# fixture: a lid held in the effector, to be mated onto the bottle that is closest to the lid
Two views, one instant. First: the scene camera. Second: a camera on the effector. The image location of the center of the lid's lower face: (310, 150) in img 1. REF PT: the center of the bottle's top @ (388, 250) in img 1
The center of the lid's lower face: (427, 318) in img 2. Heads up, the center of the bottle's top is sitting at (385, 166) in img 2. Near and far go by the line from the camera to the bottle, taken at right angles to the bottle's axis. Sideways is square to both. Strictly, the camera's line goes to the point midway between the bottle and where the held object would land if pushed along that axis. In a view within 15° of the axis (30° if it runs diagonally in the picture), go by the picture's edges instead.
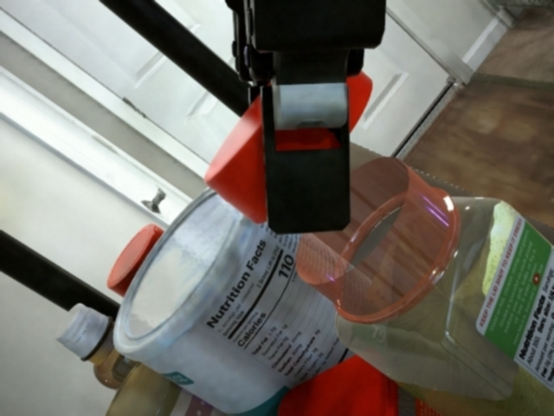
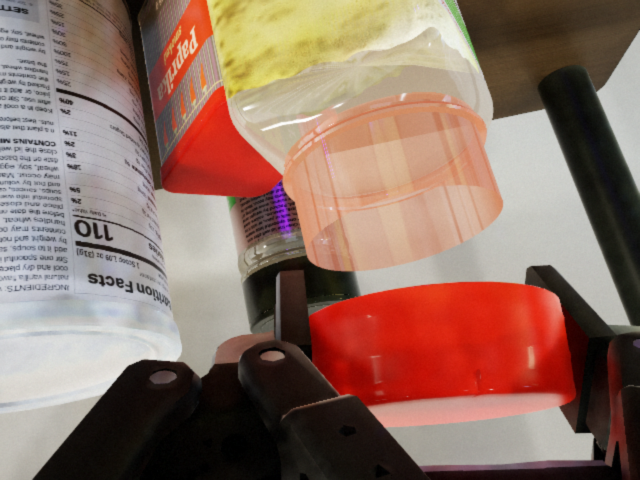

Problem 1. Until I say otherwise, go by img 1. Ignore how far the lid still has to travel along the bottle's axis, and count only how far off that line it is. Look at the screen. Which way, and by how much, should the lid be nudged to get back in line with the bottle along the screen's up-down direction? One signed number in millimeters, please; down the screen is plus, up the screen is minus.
+8 mm
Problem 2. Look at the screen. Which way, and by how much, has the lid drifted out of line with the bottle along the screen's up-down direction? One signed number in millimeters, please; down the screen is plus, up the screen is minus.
-8 mm
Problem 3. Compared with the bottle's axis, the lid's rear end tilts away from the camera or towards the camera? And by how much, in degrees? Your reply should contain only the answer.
away, 9°
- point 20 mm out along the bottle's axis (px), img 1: (345, 215)
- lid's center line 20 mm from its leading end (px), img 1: (259, 109)
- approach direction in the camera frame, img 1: [0.73, 0.57, 0.37]
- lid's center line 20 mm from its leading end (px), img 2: (439, 412)
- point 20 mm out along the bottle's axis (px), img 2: (406, 239)
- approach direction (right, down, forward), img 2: [-0.22, -0.91, 0.36]
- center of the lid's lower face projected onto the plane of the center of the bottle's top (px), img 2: (380, 152)
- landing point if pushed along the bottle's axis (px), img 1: (402, 228)
